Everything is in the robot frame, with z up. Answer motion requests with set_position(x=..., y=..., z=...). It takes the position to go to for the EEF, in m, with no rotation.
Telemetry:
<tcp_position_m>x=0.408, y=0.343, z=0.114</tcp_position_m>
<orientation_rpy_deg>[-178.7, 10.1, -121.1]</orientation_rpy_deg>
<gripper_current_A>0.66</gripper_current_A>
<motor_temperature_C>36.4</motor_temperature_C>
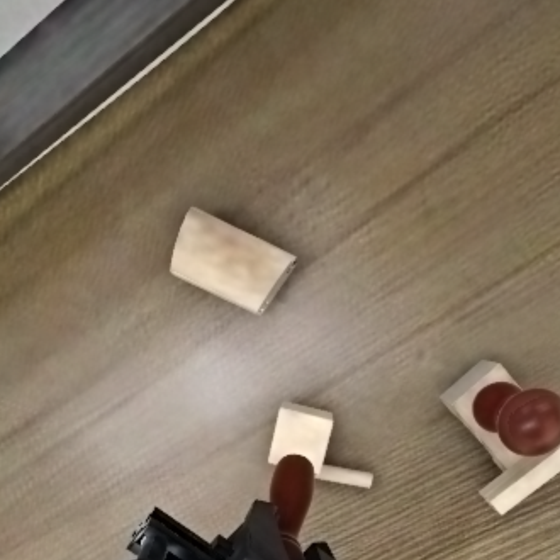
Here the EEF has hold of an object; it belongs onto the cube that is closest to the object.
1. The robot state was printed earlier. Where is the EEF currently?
x=0.408, y=0.343, z=0.114
